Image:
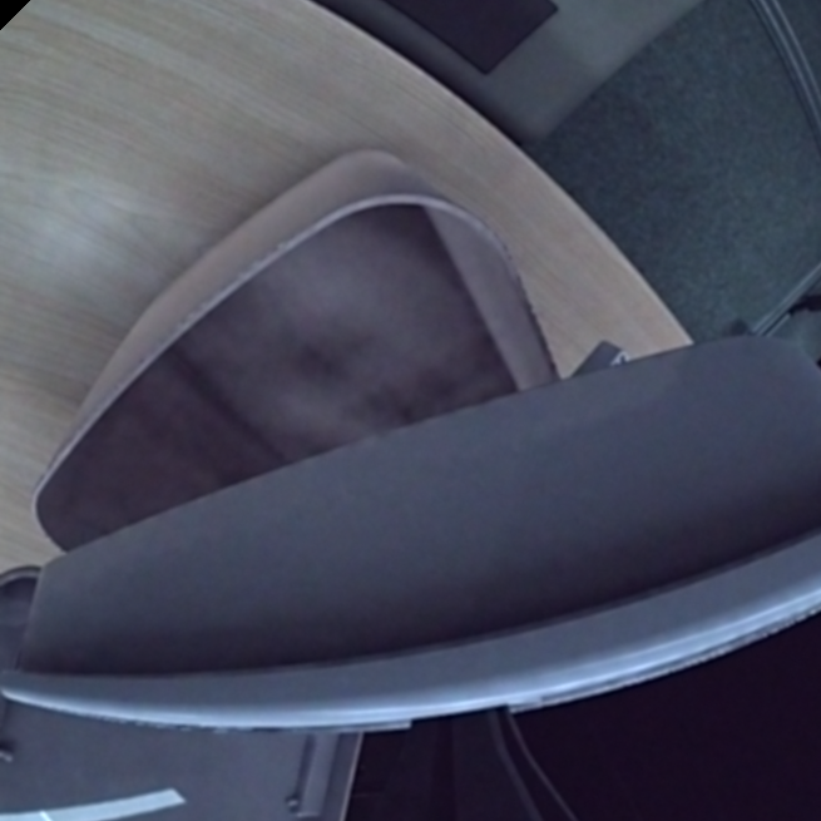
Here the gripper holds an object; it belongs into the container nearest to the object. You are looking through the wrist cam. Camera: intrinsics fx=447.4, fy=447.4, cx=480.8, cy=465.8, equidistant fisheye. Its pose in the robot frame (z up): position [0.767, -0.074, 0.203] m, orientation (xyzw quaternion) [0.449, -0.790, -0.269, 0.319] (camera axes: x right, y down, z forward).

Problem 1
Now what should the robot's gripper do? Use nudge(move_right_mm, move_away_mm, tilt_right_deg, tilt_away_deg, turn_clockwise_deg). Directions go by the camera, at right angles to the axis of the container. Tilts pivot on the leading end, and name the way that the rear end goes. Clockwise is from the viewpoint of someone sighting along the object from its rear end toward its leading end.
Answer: nudge(-23.6, 6.2, 5, -10, -6)

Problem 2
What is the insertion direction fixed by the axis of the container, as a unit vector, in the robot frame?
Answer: [0.00, 0.00, -1.00]

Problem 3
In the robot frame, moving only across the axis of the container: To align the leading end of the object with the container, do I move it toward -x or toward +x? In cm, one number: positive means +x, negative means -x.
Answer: 0.38

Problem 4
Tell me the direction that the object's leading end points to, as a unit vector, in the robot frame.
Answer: [0.12, -0.15, -0.98]

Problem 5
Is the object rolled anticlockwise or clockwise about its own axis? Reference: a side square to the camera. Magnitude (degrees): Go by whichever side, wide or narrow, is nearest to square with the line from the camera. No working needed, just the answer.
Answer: 14° anticlockwise

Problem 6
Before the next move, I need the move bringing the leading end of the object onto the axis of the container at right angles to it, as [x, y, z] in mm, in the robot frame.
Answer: [3.8, 24.1, 0.0]

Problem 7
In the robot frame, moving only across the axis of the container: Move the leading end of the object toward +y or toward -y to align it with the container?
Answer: +y

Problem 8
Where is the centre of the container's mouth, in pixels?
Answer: (391, 579)

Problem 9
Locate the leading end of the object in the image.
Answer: (475, 628)

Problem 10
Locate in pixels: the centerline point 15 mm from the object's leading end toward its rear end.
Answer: (484, 674)

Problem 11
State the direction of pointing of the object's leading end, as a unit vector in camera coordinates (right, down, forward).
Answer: [-0.17, -0.83, 0.53]

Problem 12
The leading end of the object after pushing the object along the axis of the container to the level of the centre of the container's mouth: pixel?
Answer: (455, 556)

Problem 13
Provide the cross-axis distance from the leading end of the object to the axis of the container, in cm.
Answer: 2.44
